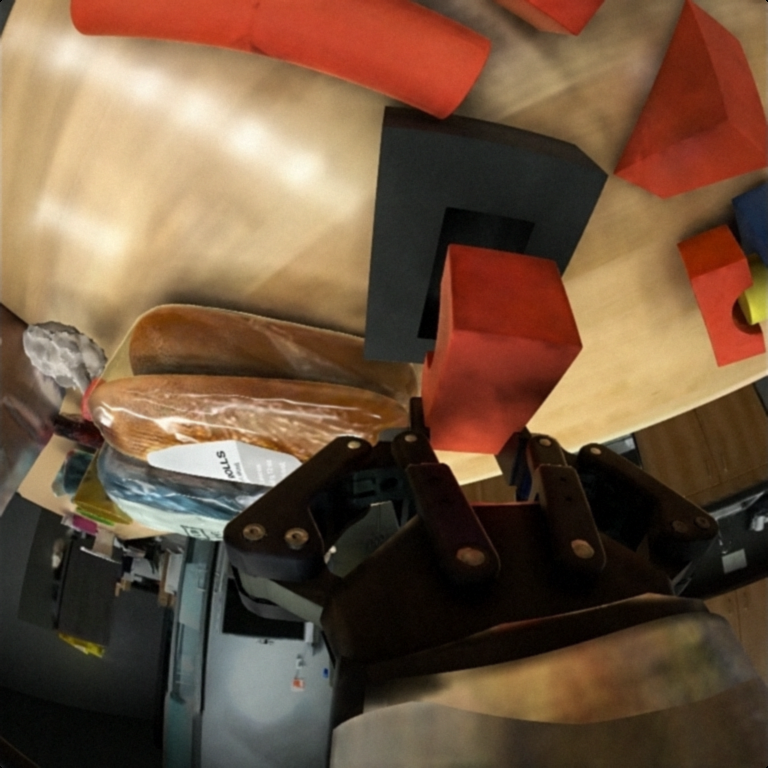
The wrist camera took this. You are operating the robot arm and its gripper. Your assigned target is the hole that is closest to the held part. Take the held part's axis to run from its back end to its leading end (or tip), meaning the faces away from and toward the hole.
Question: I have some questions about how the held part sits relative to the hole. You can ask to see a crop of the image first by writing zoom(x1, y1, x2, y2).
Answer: zoom(310, 70, 690, 450)
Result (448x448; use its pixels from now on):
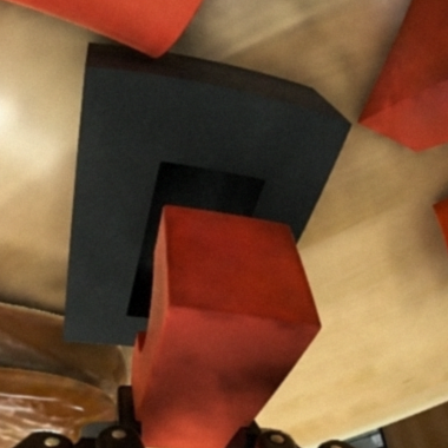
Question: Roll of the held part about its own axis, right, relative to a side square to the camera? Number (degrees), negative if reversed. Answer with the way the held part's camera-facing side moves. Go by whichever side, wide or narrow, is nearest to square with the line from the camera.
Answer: +17
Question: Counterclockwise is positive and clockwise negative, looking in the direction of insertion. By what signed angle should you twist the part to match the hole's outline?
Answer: -3°
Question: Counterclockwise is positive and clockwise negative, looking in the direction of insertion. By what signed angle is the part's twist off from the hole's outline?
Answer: +3°
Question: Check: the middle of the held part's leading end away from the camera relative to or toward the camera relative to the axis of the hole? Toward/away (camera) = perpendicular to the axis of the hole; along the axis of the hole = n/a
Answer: toward
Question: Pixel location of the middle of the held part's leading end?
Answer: x=199, y=301
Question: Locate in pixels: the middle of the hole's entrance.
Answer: x=188, y=254
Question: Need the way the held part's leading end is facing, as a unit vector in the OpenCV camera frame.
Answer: [0.09, -0.84, 0.54]
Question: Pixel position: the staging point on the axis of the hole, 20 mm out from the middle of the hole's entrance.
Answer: x=196, y=290
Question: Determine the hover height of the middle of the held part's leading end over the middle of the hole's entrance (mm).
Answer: 28.5
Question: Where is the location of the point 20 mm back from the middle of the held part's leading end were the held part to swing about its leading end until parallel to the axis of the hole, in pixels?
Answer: x=207, y=348
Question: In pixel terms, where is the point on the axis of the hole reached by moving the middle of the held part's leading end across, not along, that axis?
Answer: x=199, y=308
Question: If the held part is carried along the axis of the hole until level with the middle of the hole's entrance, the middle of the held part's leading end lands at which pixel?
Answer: x=188, y=248
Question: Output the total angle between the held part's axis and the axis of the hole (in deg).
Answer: 4
